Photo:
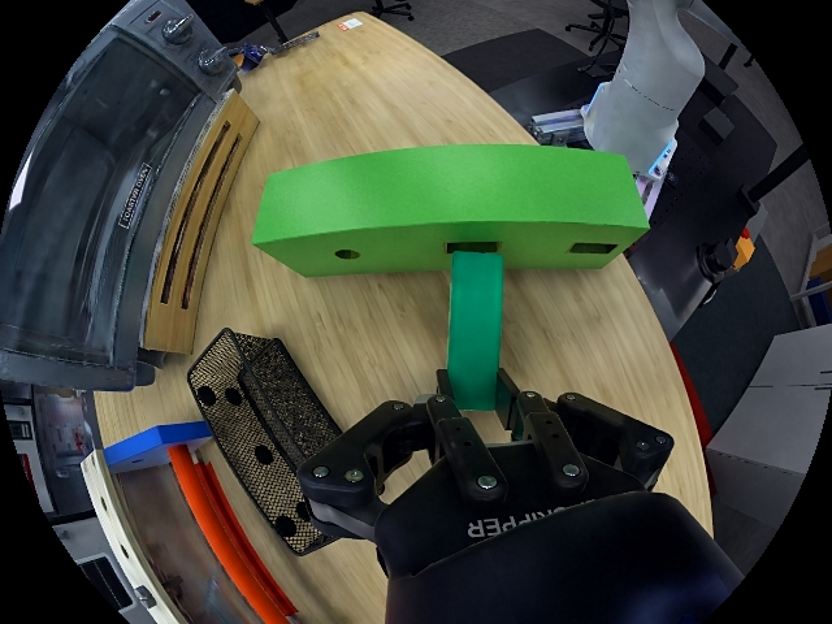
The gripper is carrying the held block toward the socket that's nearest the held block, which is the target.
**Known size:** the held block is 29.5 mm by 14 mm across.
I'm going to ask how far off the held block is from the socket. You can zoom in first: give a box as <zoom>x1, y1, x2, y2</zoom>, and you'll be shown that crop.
<zoom>300, 180, 570, 450</zoom>
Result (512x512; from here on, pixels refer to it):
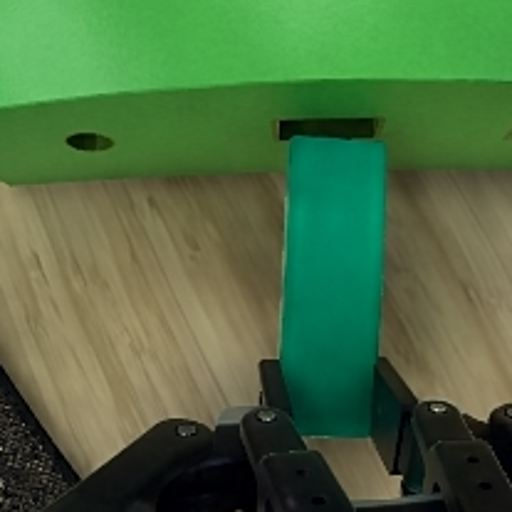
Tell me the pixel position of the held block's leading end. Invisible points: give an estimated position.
(336, 142)
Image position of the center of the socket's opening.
(327, 129)
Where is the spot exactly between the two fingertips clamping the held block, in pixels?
(320, 386)
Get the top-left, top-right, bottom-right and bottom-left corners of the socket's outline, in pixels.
(276, 120), (379, 118), (374, 138), (279, 140)
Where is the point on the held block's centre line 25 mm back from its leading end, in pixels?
(333, 222)
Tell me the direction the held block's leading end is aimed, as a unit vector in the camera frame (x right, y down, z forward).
[0.05, -1.00, 0.04]
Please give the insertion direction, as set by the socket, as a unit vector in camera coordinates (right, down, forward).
[0.01, -0.98, 0.20]
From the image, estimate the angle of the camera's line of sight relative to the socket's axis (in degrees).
66
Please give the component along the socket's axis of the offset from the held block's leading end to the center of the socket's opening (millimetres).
4.4
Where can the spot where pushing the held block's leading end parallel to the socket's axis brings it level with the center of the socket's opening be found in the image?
(335, 129)
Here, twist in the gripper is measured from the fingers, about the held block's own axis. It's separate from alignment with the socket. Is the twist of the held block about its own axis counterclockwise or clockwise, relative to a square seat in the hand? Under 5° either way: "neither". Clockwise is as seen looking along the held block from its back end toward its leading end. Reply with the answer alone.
neither
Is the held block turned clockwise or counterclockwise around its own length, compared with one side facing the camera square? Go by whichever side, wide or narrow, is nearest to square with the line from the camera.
clockwise
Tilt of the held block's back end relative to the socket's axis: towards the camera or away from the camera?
away
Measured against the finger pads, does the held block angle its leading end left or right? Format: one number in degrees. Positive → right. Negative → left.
+3
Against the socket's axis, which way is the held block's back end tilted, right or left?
left
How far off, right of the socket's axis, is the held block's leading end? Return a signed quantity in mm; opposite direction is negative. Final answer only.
+2.4
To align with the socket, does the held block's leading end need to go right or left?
left
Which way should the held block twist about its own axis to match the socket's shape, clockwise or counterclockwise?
counterclockwise
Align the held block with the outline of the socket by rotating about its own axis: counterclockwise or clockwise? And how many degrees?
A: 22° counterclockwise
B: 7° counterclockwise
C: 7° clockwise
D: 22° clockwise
B
